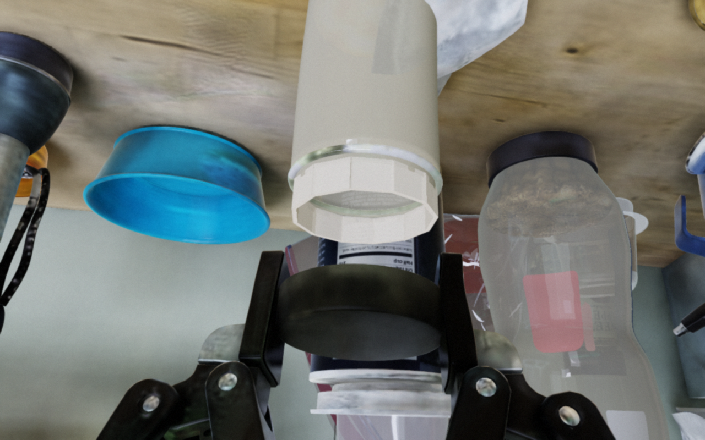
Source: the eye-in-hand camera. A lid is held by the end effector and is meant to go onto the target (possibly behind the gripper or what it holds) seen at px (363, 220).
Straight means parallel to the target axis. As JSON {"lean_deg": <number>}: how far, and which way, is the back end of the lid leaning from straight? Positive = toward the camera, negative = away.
{"lean_deg": 9}
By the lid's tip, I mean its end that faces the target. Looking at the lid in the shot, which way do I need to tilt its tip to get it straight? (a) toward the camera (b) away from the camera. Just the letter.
a
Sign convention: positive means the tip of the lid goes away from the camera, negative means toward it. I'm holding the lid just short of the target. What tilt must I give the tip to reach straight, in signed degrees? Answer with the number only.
-9
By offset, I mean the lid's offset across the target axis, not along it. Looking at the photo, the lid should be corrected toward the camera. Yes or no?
Yes
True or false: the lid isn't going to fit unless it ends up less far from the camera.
True
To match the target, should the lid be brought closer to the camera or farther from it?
Closer
